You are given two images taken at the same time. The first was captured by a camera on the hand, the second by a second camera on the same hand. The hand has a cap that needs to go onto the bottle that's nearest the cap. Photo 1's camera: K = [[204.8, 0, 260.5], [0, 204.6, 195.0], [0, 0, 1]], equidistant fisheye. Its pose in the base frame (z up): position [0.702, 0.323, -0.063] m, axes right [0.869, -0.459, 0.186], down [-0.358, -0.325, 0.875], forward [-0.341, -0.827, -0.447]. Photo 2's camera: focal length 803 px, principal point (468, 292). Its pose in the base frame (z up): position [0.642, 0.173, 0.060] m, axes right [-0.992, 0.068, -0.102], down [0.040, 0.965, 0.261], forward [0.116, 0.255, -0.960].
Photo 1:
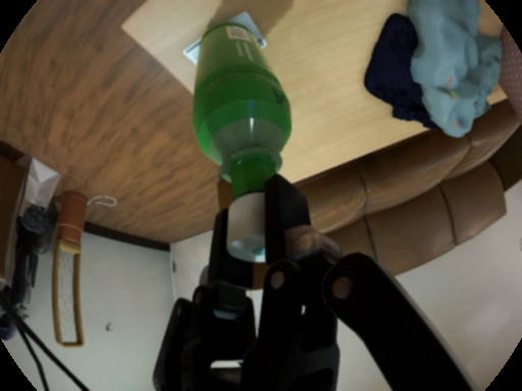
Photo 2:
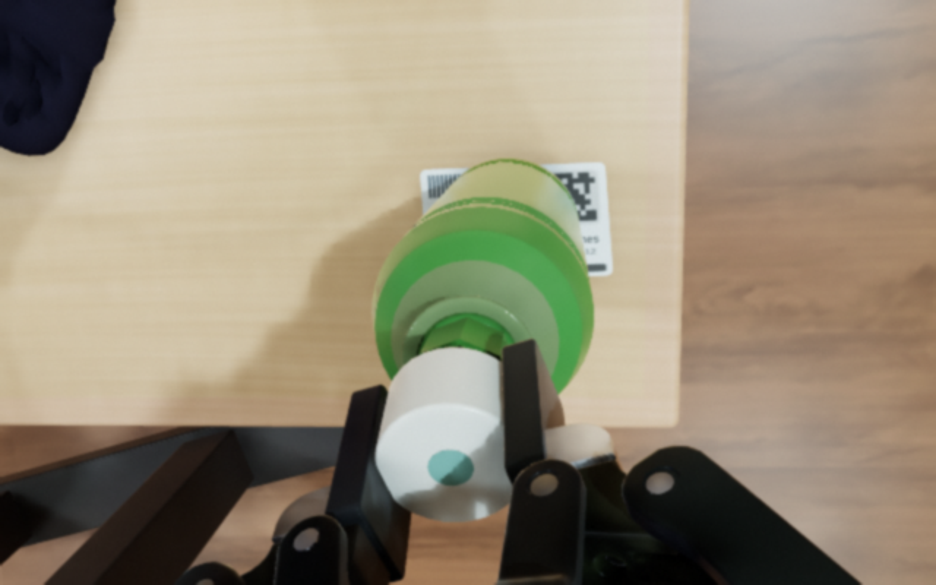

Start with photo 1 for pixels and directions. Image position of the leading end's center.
(260, 211)

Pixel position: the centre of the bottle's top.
(258, 200)

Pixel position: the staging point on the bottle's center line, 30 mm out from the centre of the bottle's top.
(270, 260)

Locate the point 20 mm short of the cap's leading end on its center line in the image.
(261, 249)

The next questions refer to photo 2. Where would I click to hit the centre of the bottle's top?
(459, 391)

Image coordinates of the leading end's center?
(456, 403)

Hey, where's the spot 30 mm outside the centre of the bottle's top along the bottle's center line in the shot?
(441, 452)

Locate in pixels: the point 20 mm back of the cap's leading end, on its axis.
(450, 465)

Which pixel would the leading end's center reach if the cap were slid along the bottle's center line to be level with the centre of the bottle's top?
(459, 392)

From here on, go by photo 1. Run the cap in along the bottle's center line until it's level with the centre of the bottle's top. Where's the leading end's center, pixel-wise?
(257, 199)

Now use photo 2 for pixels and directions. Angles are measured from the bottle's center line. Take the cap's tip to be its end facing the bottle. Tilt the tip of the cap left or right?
Right

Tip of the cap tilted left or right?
Left

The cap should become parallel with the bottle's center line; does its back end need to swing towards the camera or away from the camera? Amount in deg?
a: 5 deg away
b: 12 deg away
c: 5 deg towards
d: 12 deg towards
d

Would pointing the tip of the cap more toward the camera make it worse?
Yes

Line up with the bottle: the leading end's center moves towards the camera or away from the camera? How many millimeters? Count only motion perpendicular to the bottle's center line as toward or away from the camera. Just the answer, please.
Towards, 0.3 mm
